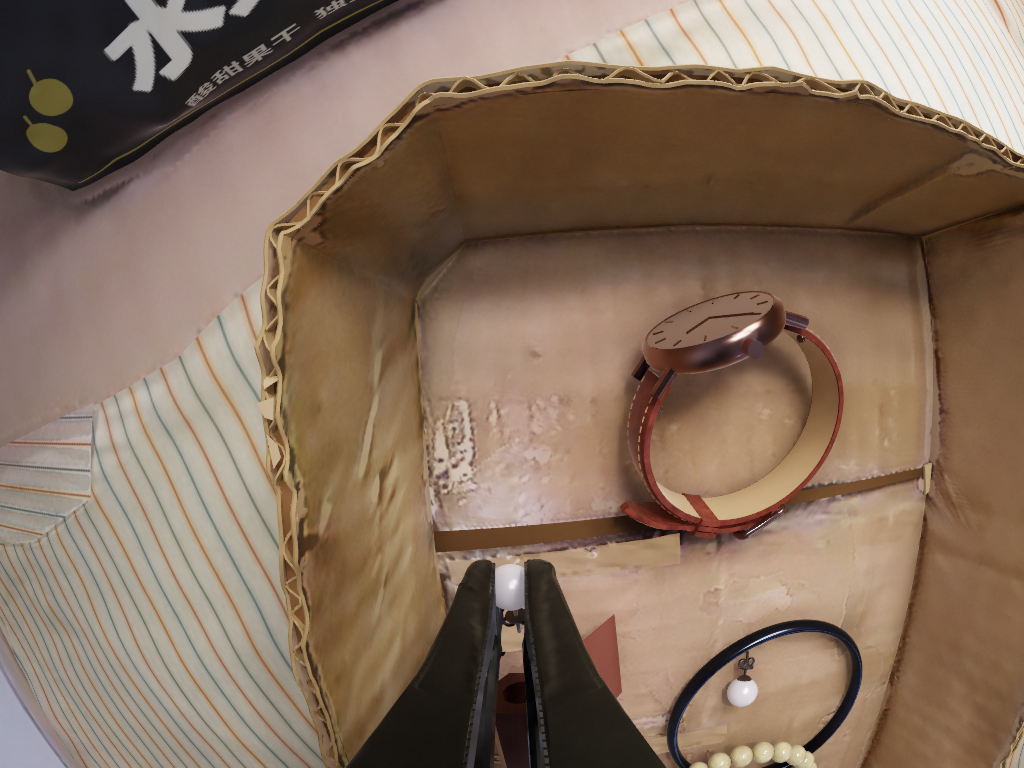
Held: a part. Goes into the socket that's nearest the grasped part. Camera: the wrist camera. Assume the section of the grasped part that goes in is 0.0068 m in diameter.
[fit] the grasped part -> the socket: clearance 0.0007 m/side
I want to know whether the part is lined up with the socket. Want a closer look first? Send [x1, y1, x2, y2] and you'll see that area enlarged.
[390, 518, 640, 768]
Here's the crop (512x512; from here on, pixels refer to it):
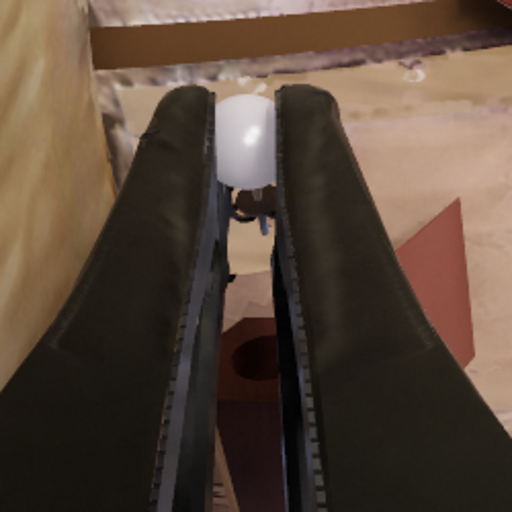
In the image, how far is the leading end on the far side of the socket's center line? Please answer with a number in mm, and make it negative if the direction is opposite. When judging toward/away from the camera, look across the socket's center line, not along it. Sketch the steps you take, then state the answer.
Leading end at [265, 234], socket at [267, 357]
Gap along the axis ≈ 15.4 mm
Pushed straight in, it lands at [287, 345]
Its miss has a component of 8.3 px further from the camera
Scale that way ≈ 5.3 px/mm
Offset = 8.3 / 5.3 = 1.6 mm
So: 1.6
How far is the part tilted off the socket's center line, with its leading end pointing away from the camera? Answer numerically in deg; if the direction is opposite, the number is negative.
15
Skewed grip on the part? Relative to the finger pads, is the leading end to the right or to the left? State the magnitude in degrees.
Right, 7 degrees
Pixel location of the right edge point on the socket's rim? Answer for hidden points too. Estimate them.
[304, 350]
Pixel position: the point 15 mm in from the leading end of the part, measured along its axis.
[244, 130]
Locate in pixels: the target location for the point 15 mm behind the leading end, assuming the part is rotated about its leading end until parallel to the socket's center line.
[242, 109]
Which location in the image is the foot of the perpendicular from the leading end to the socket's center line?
[244, 245]
